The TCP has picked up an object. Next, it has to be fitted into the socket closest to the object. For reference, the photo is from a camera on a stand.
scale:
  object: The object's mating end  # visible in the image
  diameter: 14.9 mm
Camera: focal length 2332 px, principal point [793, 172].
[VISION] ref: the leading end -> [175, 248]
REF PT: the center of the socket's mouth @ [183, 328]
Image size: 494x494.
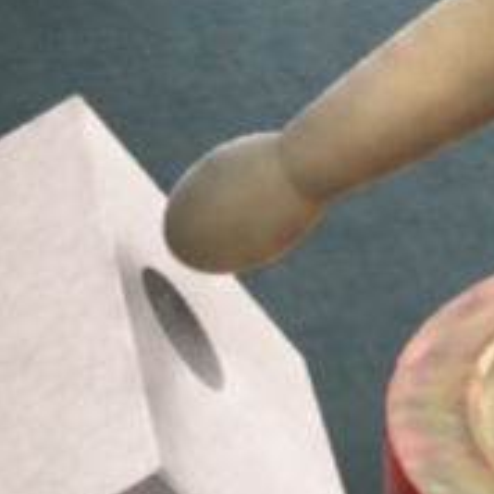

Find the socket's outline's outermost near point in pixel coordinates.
[168, 339]

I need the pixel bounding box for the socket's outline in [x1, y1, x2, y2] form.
[142, 266, 224, 392]

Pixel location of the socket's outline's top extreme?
[145, 266]

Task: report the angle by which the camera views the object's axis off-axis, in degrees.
57 deg

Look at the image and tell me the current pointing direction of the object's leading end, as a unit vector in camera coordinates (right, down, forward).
[-0.82, 0.48, 0.33]

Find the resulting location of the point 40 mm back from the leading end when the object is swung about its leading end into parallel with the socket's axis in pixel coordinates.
[460, 82]

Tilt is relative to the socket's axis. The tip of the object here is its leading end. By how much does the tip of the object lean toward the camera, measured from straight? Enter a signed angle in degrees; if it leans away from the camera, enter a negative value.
-20°

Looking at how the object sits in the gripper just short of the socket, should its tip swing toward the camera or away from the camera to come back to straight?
Its tip should swing 20° toward the camera.

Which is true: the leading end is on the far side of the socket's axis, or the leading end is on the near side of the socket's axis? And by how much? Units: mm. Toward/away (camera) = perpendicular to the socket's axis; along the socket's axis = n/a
Near side, 4.5 mm

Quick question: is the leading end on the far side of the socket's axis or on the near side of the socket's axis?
Near side
